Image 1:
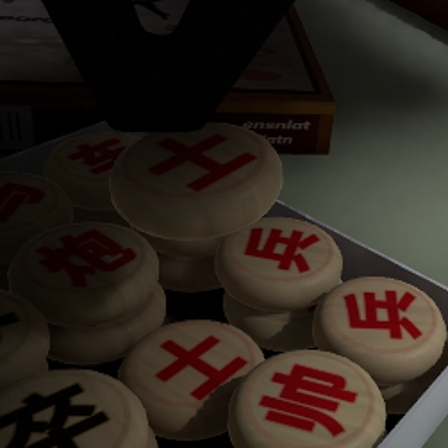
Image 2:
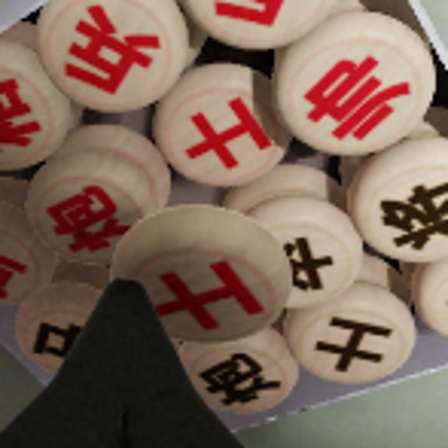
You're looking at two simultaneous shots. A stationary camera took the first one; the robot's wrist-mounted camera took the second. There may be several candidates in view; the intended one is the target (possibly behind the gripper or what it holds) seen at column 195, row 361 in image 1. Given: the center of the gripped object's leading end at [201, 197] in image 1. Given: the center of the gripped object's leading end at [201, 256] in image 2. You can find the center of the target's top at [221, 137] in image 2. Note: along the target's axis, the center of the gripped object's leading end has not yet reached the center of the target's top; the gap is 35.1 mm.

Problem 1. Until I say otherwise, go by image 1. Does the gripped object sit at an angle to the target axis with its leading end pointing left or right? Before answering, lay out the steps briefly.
Leading end at [201, 197]
10 mm back along its center line: [194, 146]
If it were straight, that would be at [202, 145]
The difference has a component of 8.7 px left
At about 6.65 px/mm, that's 8.7 / 6.65 = 1.3 mm
Its rear end leans asin(1.3 / 10) = 7° that way, so its leading end points right
=> Right

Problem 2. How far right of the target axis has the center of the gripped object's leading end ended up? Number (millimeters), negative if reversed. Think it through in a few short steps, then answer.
Leading end at [201, 197], target at [195, 361]
Gap along the axis ≈ 35.1 mm
Pushed straight on, it lands at [197, 351]
Its miss has a component of 1.8 px right
Scale that way ≈ 5.62 px/mm
Offset = 1.8 / 5.62 = 0.3 mm
=> 0.3

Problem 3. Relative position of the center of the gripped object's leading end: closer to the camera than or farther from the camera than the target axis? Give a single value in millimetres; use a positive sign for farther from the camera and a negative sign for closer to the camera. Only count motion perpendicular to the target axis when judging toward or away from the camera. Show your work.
Image 1: leading end at [201, 197], target at [195, 361]
Image 2: leading end at [201, 256], target at [221, 137]
Let g be the gap along the axis, d the offset away from image 1's camera, and s the offset to the right in image 1
s ≈ 0.3 mm
In image 1 it looks 26.5 mm out along the axis: 0.7 g + 0.71 d = 26.5
In image 2 it looks -2.4 mm across the axis (right is positive): -0.97 d + 0.23 s = -2.4
Solving: g = 35.3 mm, d = 2.5 mm
=> 2.5
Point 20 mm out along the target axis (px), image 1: [197, 278]
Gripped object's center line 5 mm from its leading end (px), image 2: [199, 282]
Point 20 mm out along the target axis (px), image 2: [219, 201]
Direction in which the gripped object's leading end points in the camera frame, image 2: [0.14, -0.66, 0.74]
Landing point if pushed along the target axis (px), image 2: [208, 133]
